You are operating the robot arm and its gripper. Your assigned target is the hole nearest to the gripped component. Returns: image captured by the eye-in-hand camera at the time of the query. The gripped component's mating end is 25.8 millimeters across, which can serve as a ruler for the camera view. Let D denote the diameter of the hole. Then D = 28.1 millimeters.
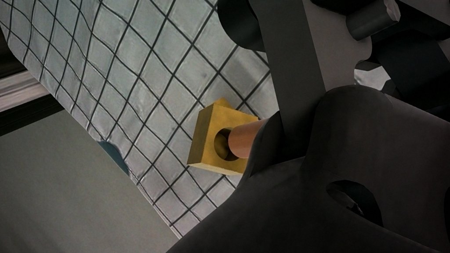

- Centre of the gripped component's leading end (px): (243, 141)
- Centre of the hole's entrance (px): (229, 144)
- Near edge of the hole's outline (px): (214, 147)
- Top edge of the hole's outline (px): (226, 127)
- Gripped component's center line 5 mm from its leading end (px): (246, 141)
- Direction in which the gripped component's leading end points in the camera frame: [-0.41, 0.11, 0.90]
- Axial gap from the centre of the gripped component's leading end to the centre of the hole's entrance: 23.1 mm
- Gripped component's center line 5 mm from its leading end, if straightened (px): (245, 140)
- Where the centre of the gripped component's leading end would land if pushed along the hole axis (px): (231, 144)
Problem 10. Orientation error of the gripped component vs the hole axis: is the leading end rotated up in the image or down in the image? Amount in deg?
Up, 1.6°
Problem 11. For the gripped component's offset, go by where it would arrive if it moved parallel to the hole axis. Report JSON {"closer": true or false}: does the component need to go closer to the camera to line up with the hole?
{"closer": true}
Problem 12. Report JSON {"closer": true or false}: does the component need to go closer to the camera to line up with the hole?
{"closer": true}
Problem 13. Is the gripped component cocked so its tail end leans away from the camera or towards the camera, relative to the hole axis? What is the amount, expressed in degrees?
Away, 2.4°
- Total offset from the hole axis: 1.5 mm
